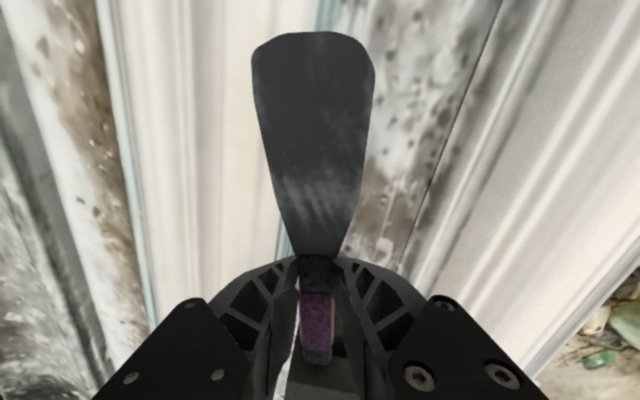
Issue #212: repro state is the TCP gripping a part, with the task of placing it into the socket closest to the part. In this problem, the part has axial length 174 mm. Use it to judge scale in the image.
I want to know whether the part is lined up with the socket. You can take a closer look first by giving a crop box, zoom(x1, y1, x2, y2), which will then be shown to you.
zoom(240, 250, 390, 400)
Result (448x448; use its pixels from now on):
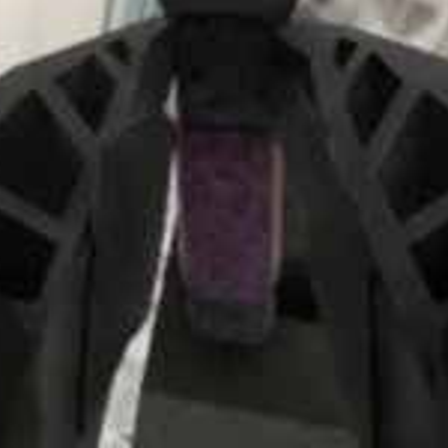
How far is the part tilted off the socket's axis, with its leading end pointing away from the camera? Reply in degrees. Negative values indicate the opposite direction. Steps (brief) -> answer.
Leading end at (232, 320)
50 mm back along its center line: (229, 151)
If it were straight, that would be at (271, 151)
The difference has a component of 12.0 px toward the camera
At about 4.15 px/mm, that's 12.0 / 4.15 = 2.9 mm
Its rear end leans asin(2.9 / 50) = 3° that way, so its leading end points away from the camera
Answer: 3
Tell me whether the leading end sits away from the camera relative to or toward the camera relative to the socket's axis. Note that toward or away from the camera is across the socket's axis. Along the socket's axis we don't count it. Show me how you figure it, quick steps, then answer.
Leading end at (232, 320), socket at (305, 289)
Gap along the axis ≈ 3.3 mm
Pushed straight in, it lands at (229, 330)
Its miss has a component of 67.2 px toward the camera
Scale that way ≈ 4.3 px/mm
Offset = 67.2 / 4.3 = 15.6 mm
Answer: toward
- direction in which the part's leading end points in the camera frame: [0.01, 0.92, 0.39]
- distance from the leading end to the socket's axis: 21.0 mm
